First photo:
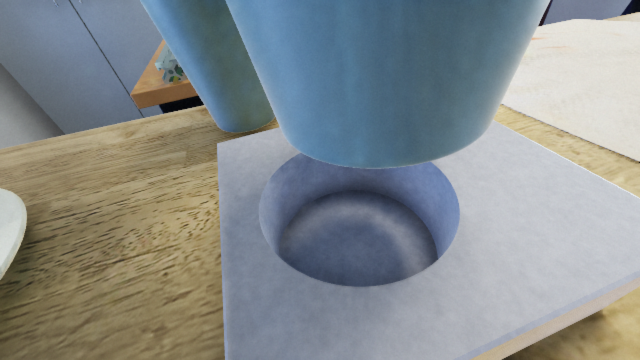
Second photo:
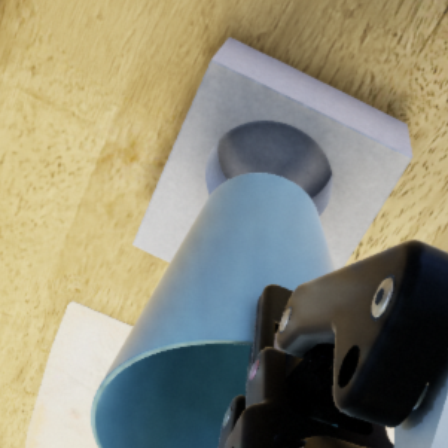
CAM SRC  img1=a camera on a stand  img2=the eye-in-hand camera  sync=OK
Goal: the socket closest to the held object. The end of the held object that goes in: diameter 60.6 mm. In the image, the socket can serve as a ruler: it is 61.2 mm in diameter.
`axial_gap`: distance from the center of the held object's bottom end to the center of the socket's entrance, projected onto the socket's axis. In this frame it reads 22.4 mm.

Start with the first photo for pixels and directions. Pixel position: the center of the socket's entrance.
x=353, y=192

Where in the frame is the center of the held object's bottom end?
x=377, y=117

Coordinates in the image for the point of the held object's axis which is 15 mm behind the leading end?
x=377, y=59

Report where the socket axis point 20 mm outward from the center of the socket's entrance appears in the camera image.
x=352, y=139

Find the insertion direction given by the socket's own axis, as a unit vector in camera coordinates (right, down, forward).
[0.10, 0.74, 0.67]

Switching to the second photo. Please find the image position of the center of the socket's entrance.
x=268, y=180

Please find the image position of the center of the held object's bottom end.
x=260, y=222

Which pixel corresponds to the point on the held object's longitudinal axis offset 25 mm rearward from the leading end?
x=257, y=253

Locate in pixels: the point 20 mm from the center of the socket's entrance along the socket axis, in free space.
x=262, y=200

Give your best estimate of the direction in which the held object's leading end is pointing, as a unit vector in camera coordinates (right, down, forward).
[0.02, -0.42, 0.91]

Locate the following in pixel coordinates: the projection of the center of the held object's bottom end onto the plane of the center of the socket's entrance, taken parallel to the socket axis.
x=267, y=199

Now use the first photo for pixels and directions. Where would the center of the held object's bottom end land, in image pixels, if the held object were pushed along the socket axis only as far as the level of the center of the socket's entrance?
x=374, y=177

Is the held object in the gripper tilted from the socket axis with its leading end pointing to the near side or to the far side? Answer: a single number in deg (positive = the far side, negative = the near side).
-4

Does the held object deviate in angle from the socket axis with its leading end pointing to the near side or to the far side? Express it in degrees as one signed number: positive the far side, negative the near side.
-4

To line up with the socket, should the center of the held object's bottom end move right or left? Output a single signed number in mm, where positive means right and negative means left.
-7

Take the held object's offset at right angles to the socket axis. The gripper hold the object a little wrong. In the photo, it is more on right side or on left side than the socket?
Right side

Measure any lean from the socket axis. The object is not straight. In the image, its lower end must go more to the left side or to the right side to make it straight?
left

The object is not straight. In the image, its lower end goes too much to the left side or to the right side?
right

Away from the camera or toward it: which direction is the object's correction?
Toward the camera.
